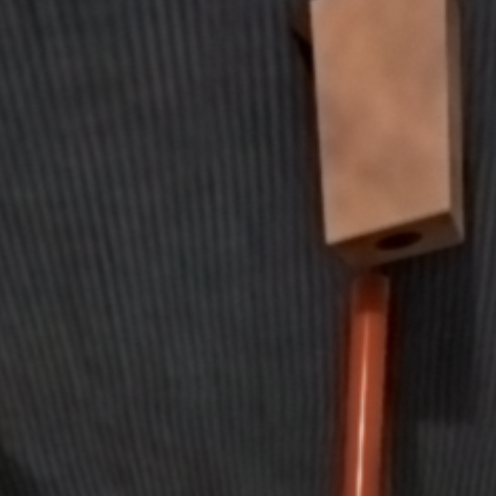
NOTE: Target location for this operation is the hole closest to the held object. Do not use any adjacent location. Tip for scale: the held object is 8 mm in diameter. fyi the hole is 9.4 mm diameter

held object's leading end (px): (370, 281)
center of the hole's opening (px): (398, 241)
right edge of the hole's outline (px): (422, 236)
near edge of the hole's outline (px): (398, 233)
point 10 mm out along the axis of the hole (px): (400, 297)
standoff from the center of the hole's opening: 0.0013 m
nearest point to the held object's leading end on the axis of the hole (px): (398, 248)
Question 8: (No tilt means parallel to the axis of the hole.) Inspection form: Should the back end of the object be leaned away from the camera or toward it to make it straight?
The back end should be leaned 10° away from the camera.
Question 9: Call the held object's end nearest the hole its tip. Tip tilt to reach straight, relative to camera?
10° toward the camera.
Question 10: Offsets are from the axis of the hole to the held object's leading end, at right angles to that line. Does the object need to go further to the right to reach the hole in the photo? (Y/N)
Y
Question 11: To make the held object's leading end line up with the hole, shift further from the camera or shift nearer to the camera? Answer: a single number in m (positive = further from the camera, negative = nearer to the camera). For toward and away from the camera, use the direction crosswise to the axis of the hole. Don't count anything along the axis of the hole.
-0.0204
